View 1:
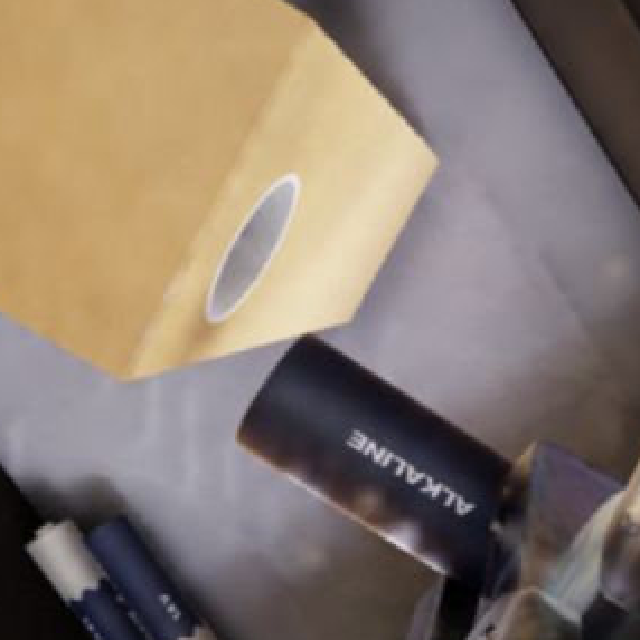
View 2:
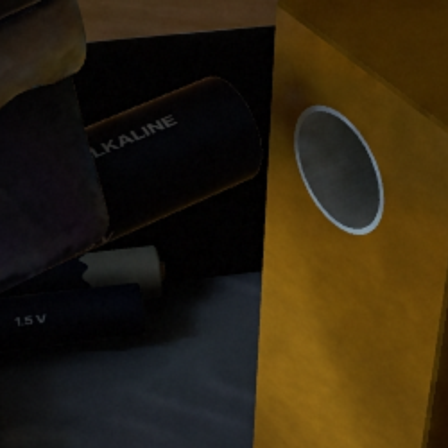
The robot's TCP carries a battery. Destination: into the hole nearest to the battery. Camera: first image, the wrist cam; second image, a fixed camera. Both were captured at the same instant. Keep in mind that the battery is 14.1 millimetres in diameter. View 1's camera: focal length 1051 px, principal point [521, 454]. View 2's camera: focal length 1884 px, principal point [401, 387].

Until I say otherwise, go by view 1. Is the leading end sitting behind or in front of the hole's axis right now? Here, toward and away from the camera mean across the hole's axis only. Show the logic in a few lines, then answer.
View 1: leading end at [270, 386], hole at [254, 249]
View 2: leading end at [232, 126], hole at [338, 170]
Let g be the gap along the axis, d the offset away from view 1's camera, and s the offset downward in view 1
s ≈ 11.6 mm
In view 1 it looks 8.2 mm out along the axis: 0.97 g + 0.23 d - 0.01 s = 8.2
In view 2 it looks -11.0 mm across the axis (down is positive): 0.54 d - 0.84 s = -11.0
Solving: g = 9.1 mm, d = -2.3 mm
Answer: in front
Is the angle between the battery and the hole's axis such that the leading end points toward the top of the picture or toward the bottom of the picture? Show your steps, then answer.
Leading end at [270, 386]
20 mm back along its center line: [432, 488]
If it were straight, that would be at [436, 482]
The difference has a component of 7.7 px toward the bottom of the picture
At about 9.42 px/mm, that's 7.7 / 9.42 = 0.8 mm
Its tail end leans asin(0.8 / 20) = 2° that way, so its leading end points toward the top of the picture
Answer: up
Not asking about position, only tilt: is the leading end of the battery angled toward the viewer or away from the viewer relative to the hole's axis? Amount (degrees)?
2° toward
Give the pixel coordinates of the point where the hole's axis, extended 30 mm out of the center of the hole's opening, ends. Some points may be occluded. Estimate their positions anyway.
[498, 393]
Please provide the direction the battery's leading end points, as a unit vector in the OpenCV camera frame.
[-0.84, -0.54, -0.11]
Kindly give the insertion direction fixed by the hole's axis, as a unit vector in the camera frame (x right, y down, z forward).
[-0.86, -0.51, -0.07]
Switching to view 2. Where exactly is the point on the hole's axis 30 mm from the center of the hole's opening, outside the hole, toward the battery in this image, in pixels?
[152, 259]
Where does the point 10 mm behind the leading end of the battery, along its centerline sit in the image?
[167, 154]
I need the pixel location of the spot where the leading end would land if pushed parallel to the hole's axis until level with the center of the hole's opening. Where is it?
[286, 102]
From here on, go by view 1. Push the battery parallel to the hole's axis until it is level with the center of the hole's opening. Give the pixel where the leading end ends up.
[193, 341]
